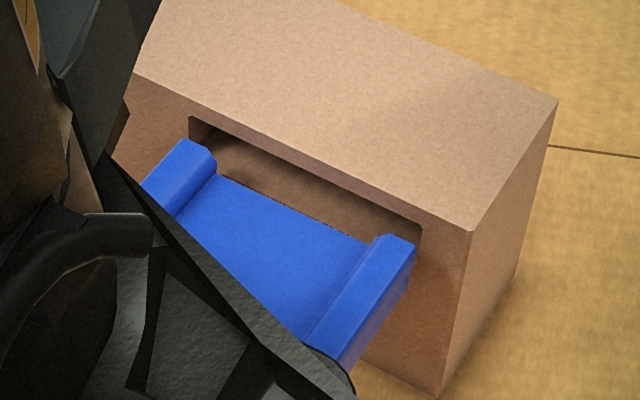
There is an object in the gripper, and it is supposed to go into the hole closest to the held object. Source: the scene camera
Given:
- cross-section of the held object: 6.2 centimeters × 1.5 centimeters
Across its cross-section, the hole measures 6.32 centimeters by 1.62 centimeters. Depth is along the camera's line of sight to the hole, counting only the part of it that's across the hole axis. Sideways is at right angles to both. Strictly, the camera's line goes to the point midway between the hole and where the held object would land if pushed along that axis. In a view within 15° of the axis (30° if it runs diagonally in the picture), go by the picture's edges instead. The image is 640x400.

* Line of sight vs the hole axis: 56°
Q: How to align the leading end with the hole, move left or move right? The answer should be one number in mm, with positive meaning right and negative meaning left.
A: -1.7
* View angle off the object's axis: 51°
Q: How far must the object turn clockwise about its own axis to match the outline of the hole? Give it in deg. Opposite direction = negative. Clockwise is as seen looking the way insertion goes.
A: 0
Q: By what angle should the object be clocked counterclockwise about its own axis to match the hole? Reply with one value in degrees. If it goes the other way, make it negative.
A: 0
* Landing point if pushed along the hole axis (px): (310, 190)
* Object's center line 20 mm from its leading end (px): (251, 265)
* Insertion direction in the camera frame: [0.50, -0.67, 0.56]
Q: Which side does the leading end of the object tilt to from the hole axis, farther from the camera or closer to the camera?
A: Farther
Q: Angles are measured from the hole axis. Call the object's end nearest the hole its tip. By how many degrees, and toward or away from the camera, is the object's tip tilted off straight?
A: 6 degrees, away from the camera.
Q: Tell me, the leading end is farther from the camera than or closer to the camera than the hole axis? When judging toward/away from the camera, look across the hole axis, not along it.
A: Closer
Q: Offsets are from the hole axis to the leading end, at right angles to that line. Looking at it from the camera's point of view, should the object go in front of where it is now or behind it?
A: behind
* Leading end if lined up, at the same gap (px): (285, 211)
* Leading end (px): (294, 211)
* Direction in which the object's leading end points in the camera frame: [0.47, -0.60, 0.65]
